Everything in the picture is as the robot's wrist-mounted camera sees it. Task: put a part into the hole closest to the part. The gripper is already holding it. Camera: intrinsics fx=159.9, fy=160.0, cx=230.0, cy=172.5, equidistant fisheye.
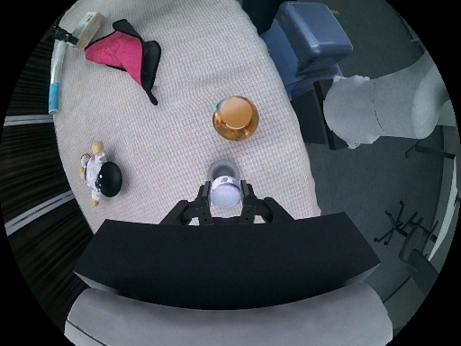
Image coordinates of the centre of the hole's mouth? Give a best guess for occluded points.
x=223, y=176

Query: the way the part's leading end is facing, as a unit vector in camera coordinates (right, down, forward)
[-0.01, -0.43, 0.90]

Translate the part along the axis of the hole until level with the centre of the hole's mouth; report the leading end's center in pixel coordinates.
x=226, y=170

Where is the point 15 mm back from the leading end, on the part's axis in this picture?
x=225, y=195

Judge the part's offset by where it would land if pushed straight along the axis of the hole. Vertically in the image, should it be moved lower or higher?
Lower

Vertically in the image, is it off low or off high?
High

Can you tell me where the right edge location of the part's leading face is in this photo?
x=241, y=189

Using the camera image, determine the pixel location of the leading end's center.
x=226, y=189

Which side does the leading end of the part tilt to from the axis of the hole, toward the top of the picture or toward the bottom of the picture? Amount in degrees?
Unclear from this view: probably between 26 deg up and 3 deg down. A closer look or another angle would help.

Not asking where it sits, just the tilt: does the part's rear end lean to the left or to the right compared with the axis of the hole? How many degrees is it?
Can't tell exactly from this view: probably between 22 deg left and 6 deg right. I'd look again from closer, or from another side.
